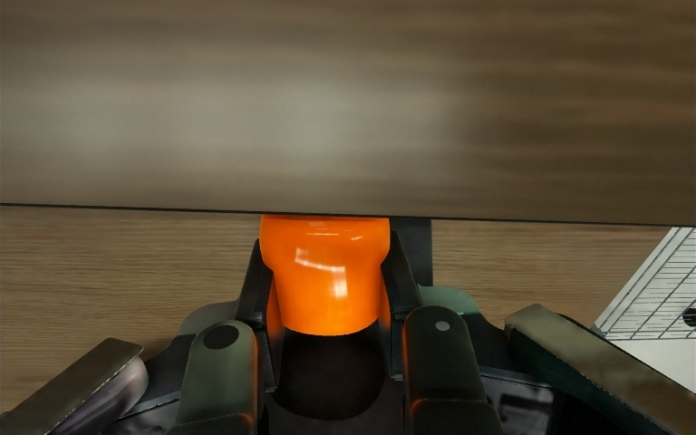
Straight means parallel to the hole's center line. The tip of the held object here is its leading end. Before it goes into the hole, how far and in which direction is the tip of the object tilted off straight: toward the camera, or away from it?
12° toward the camera

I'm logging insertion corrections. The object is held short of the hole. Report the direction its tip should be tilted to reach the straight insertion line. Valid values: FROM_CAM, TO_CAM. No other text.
FROM_CAM

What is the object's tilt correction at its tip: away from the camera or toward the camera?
The tip needs 12° away from the camera.

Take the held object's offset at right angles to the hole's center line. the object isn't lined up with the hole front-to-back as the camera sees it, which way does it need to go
forward, toward the camera

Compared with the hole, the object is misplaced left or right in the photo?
Right

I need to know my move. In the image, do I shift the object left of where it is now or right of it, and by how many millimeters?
Left of it, 2.7 mm
